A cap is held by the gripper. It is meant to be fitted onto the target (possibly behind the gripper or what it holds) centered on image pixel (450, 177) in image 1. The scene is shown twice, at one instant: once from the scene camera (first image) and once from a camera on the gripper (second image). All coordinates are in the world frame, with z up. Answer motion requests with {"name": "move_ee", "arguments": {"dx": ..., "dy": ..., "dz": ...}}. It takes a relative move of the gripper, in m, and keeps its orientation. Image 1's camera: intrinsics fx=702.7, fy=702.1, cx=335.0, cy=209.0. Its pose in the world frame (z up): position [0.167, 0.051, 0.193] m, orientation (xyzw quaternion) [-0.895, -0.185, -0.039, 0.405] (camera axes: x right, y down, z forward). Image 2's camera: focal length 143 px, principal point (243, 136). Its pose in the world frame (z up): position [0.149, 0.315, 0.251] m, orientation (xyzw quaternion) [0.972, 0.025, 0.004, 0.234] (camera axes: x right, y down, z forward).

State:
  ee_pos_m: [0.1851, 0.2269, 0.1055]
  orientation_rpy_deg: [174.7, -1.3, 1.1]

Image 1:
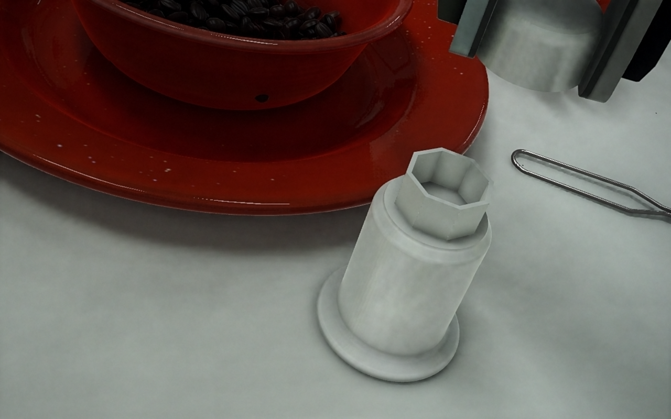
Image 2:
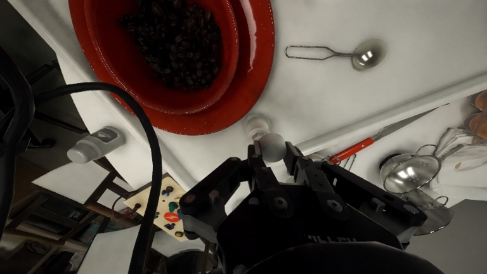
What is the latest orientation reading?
[174.7, -1.3, 1.1]
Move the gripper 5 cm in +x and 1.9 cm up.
{"name": "move_ee", "arguments": {"dx": 0.0500, "dy": 0.0000, "dz": 0.0190}}
